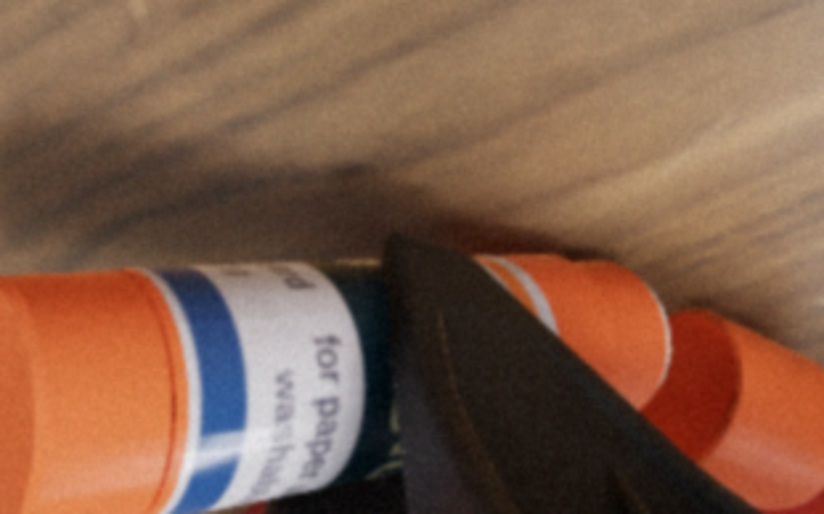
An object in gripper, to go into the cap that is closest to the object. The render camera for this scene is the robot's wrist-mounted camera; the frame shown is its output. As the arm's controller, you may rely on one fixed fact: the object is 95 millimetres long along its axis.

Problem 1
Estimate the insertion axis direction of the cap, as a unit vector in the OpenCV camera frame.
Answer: [0.79, 0.39, 0.47]

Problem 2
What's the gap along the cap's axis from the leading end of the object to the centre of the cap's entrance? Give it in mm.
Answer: 12.4 mm

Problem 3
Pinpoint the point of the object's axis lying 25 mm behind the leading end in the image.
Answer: x=502, y=350

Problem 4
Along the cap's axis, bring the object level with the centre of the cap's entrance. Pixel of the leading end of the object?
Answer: x=674, y=360

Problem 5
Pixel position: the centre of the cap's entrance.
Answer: x=676, y=388

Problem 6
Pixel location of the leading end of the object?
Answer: x=618, y=337

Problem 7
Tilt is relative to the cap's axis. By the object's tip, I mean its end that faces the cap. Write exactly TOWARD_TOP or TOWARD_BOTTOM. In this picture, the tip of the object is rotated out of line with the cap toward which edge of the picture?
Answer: TOWARD_TOP

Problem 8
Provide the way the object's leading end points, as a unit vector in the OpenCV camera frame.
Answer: [0.75, 0.05, 0.66]

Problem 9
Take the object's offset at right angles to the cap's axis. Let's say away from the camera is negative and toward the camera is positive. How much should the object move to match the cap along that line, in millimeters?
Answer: +2.5 mm

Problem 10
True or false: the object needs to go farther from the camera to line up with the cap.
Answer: False

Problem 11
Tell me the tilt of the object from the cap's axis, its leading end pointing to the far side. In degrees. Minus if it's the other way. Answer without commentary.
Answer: 13

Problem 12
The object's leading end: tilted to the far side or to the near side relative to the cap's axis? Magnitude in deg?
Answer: 13° to the far side
